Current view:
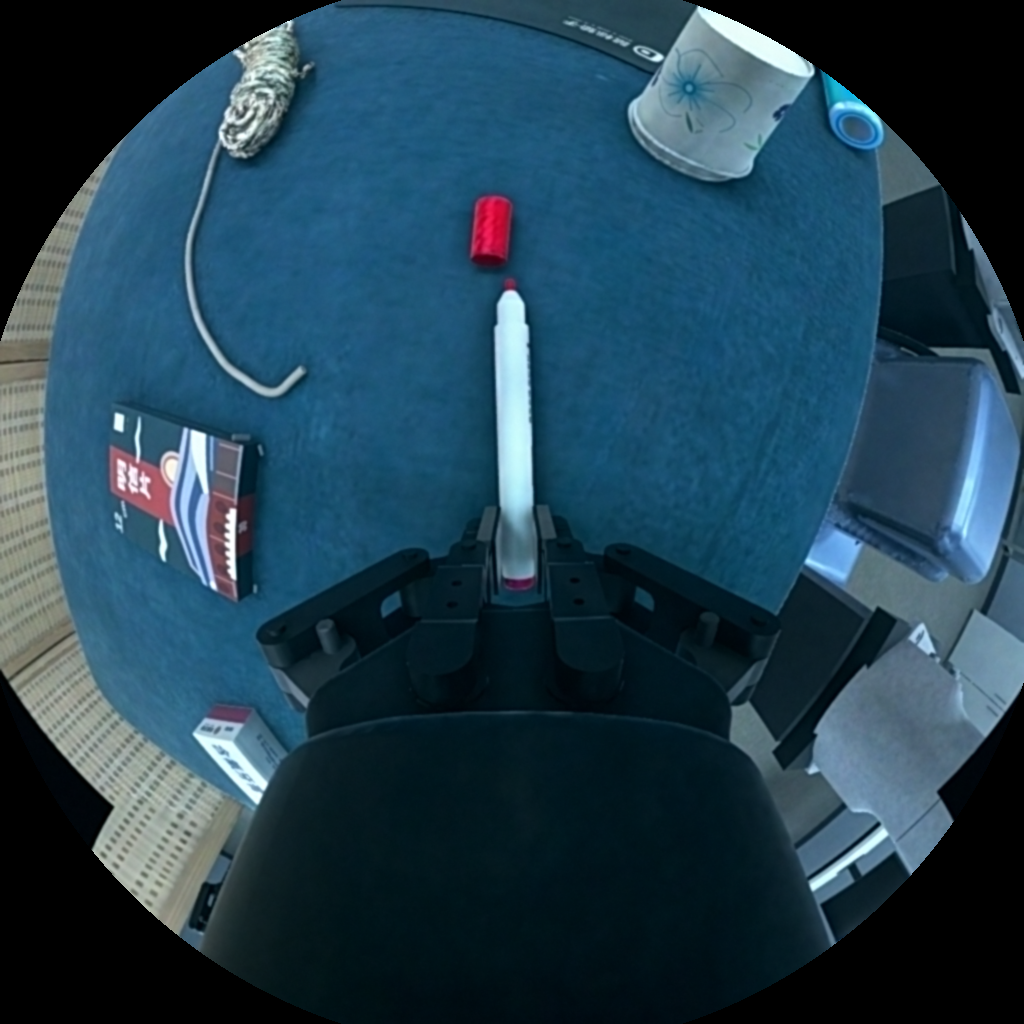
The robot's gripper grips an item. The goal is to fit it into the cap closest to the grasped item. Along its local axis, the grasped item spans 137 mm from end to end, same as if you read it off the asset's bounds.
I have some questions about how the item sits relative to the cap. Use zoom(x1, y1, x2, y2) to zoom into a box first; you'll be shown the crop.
zoom(450, 220, 580, 350)
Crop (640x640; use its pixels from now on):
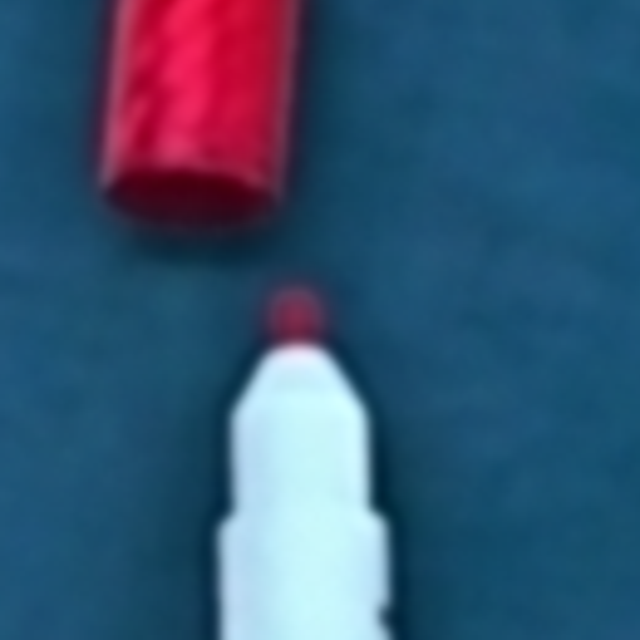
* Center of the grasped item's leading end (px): [295, 295]
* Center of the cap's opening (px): [191, 201]
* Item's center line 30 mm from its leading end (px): [304, 591]
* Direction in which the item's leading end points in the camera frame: [-0.03, -0.99, -0.13]
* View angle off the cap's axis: 68 degrees
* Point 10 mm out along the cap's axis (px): [183, 300]
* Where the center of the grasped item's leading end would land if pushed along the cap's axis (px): [300, 224]

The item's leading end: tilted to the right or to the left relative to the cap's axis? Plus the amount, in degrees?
Left, 5 degrees

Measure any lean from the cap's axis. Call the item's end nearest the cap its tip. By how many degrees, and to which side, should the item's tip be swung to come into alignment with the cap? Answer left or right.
5 degrees, right

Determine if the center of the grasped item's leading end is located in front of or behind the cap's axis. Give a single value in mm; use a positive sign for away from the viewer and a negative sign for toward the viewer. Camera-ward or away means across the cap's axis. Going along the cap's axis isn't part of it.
4.2

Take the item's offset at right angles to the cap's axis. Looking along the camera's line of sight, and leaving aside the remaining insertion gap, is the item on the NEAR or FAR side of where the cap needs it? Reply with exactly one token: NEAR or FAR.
FAR

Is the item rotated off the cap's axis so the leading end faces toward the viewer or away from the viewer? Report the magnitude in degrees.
Away, 9 degrees

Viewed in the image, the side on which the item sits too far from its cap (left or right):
Right

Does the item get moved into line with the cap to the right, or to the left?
left
